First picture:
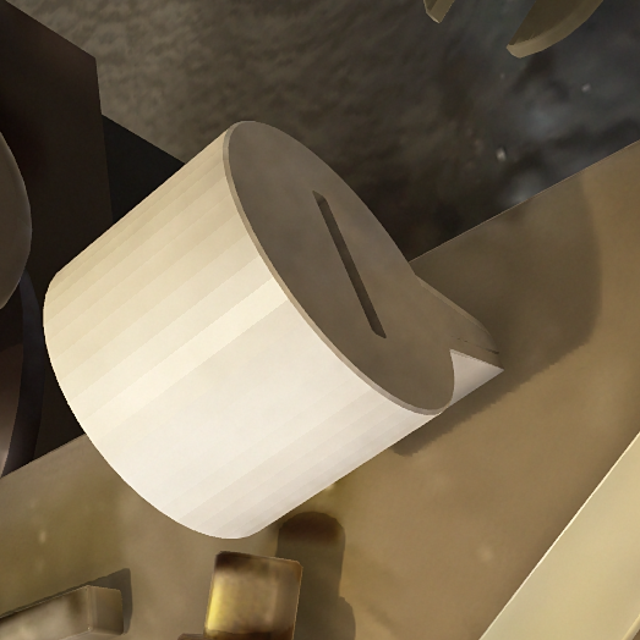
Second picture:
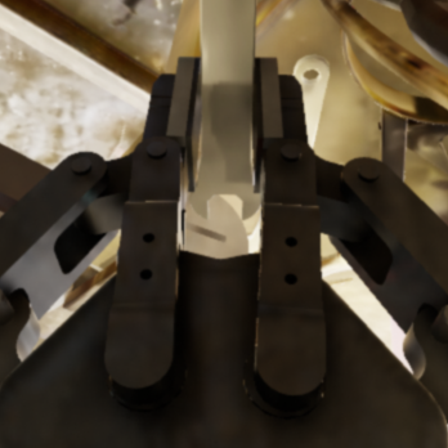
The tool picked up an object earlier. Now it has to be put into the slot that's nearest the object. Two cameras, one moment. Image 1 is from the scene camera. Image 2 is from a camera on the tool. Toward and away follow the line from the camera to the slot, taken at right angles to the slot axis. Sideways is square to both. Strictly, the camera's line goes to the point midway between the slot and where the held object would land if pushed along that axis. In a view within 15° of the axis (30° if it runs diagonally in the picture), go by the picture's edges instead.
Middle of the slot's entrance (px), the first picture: (348, 261)
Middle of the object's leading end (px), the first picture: (471, 35)
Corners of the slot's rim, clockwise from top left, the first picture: (310, 188), (325, 197), (387, 339), (373, 332)
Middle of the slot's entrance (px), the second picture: (198, 229)
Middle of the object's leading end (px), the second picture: (225, 217)
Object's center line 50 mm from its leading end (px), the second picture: (226, 121)
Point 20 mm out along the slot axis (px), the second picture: (218, 206)
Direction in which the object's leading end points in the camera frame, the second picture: [0.03, 0.66, 0.75]
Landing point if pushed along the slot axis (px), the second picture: (186, 260)
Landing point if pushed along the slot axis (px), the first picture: (265, 199)
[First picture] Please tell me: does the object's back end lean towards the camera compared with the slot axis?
No
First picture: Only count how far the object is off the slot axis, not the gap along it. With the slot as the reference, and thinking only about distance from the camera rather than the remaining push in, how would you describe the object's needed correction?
Further from the camera
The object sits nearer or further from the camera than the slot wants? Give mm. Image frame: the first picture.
Nearer, 12.2 mm.
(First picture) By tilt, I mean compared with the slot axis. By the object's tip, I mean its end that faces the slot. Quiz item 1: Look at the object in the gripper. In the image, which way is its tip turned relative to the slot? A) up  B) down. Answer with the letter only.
B
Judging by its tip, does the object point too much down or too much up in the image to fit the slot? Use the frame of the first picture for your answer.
down
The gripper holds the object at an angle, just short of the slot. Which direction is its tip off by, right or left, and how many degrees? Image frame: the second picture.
Right, 25 degrees
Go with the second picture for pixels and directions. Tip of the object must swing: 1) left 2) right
1
